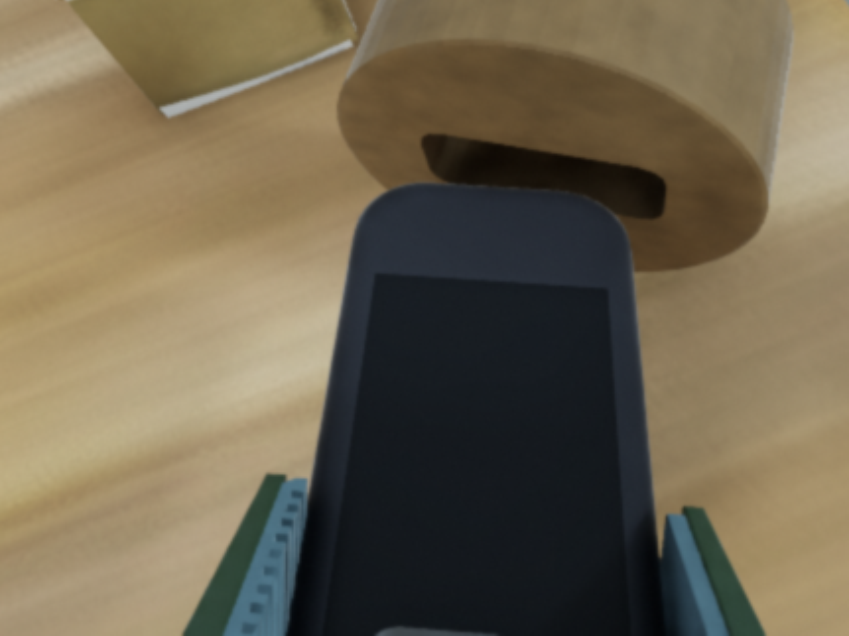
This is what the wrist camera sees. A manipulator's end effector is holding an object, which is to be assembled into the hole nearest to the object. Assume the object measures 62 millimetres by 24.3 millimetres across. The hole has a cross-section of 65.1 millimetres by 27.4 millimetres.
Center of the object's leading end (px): (492, 209)
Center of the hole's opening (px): (540, 176)
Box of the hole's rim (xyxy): [415, 129, 667, 223]
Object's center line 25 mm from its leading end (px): (488, 295)
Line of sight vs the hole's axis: 62°
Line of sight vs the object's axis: 49°
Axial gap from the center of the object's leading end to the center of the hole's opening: 21.3 mm
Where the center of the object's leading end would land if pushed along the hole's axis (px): (514, 134)
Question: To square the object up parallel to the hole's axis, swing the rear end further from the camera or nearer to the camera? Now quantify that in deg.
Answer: 17° further
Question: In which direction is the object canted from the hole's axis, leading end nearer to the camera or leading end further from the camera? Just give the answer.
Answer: Further
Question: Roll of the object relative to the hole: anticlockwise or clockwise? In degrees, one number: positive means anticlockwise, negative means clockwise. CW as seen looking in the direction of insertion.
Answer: -8
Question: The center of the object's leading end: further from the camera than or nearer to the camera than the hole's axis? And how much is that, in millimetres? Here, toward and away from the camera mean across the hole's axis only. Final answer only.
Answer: 17.9 mm nearer
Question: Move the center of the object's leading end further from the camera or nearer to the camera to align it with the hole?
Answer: Further
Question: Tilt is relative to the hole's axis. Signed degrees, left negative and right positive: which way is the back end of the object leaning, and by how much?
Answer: +11°
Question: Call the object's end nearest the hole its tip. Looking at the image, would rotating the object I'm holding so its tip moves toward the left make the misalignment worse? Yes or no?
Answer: Yes
